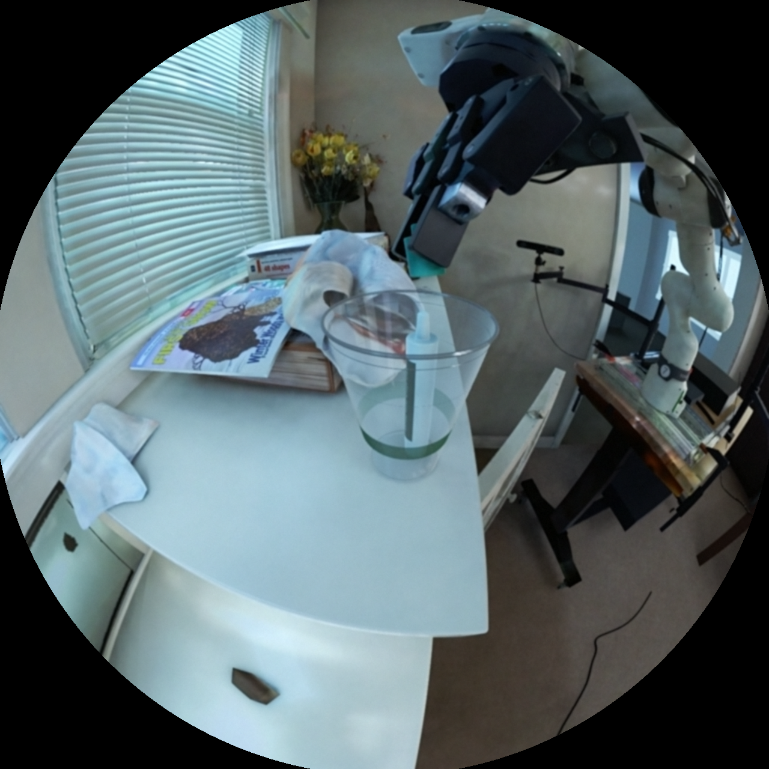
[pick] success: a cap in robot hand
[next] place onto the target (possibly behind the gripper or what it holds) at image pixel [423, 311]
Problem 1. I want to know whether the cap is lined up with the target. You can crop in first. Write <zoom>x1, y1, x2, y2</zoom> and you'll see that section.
<zoom>400, 220, 500, 320</zoom>
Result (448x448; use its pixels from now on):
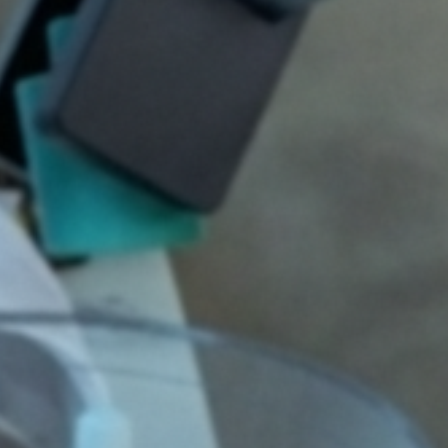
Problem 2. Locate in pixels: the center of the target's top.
(105, 409)
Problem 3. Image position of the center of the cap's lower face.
(125, 249)
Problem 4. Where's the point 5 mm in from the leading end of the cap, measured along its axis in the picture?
(120, 207)
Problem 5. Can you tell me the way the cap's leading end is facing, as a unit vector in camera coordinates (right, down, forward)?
[0.14, 0.90, 0.41]
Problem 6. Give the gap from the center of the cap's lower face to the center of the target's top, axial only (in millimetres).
19
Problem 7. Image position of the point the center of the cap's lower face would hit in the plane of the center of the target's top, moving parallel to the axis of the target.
(118, 400)
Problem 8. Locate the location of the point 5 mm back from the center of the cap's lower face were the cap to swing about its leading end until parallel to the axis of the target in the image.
(126, 207)
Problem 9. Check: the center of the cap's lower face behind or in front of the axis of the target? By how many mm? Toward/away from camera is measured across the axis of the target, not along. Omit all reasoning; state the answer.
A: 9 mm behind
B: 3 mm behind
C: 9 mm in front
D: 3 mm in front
B
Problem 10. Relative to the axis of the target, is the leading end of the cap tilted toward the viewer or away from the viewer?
Toward
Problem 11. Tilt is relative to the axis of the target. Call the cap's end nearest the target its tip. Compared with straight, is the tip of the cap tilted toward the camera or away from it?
The tip is tilted 10° toward the camera.
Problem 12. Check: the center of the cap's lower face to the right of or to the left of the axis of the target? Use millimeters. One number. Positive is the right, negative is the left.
2
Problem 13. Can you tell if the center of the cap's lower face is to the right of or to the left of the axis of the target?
Right
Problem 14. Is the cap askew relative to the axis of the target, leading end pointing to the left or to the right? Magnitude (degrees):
9° right
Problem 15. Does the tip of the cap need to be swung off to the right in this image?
No.
